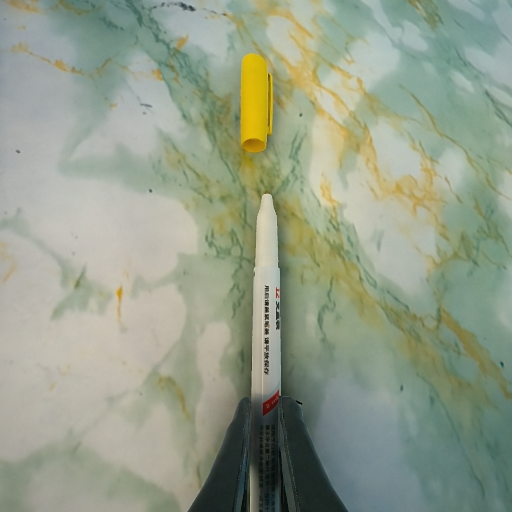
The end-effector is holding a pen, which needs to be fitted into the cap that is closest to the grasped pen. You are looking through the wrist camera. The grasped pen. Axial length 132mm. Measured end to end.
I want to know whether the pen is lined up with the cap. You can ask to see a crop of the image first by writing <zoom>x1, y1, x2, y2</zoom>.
<zoom>190, 100, 360, 270</zoom>
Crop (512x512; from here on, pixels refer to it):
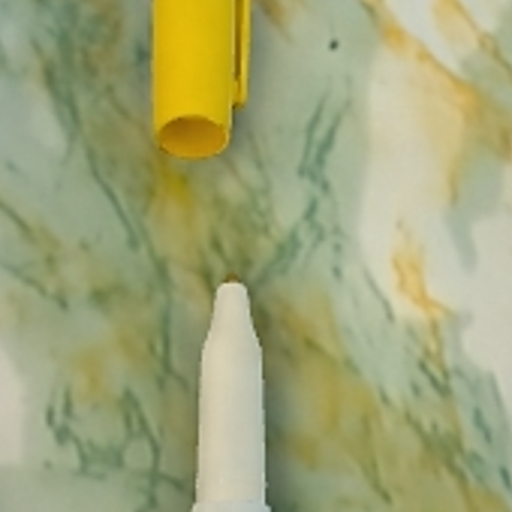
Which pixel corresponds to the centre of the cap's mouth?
(192, 138)
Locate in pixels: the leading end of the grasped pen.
(231, 272)
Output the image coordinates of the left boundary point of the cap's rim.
(158, 138)
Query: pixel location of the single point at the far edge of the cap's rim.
(192, 158)
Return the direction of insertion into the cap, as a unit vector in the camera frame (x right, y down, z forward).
[0.01, -0.98, 0.21]
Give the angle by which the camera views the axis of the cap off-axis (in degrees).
55°
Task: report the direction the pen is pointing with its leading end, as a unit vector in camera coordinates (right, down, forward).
[0.01, -0.98, 0.21]
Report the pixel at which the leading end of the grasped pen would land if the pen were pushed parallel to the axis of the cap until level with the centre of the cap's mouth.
(232, 144)
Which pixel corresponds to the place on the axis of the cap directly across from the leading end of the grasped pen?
(190, 267)
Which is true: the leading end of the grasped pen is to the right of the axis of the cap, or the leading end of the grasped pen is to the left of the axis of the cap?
right
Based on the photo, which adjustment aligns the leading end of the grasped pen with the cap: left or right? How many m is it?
left, 0.006 m
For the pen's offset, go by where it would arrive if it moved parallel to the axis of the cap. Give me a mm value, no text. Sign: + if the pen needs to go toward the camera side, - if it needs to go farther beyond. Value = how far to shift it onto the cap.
1
